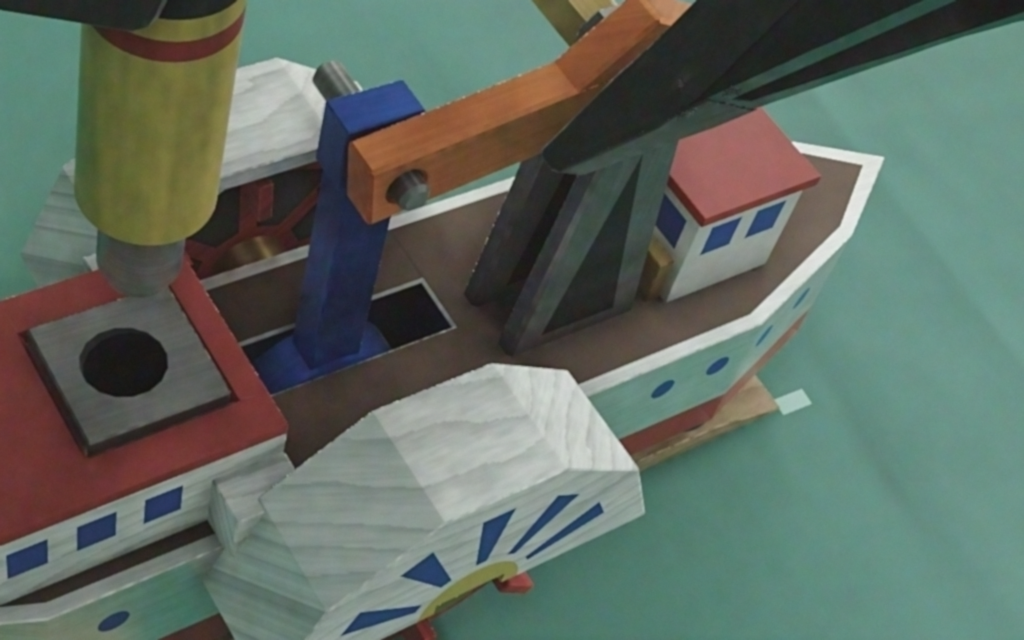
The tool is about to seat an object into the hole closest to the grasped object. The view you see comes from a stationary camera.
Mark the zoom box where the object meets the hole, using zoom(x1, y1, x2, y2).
zoom(0, 0, 560, 560)
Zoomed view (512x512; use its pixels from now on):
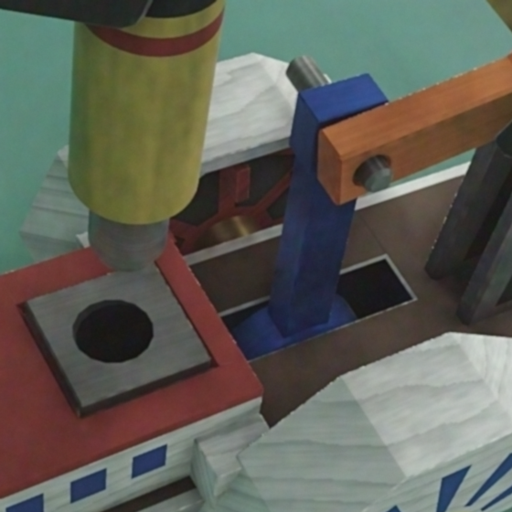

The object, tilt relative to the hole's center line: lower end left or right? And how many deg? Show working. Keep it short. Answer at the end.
Lower end at (126, 246)
50 mm back along its center line: (145, 57)
If it were straight, that would be at (136, 47)
The difference has a component of 9.4 px right
At about 6.53 px/mm, that's 9.4 / 6.53 = 1.4 mm
Its top leans asin(1.4 / 50) = 2° that way, so its lower end points left
Answer: Left, 2 degrees

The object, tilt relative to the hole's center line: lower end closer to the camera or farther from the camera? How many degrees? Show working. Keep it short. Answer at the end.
If it were straight, the object would be seen about 39° from end-on
It's seen about 36° from end-on
Its top leans 39 - 36 = 3° closer to the camera, so its lower end points farther from the camera
Answer: Farther, 3 degrees

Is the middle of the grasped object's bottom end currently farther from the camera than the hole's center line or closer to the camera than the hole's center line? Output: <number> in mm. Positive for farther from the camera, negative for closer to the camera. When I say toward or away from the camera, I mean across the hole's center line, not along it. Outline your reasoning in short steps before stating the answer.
Lower end at (126, 246), hole at (113, 330)
Gap along the axis ≈ 15.0 mm
Pushed straight in, it lands at (124, 295)
Its miss has a component of 35.8 px farther from the camera
Scale that way ≈ 4.27 px/mm
Offset = 35.8 / 4.27 = 8.4 mm
Answer: 8.4
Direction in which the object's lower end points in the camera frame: [-0.24, 0.57, 0.79]
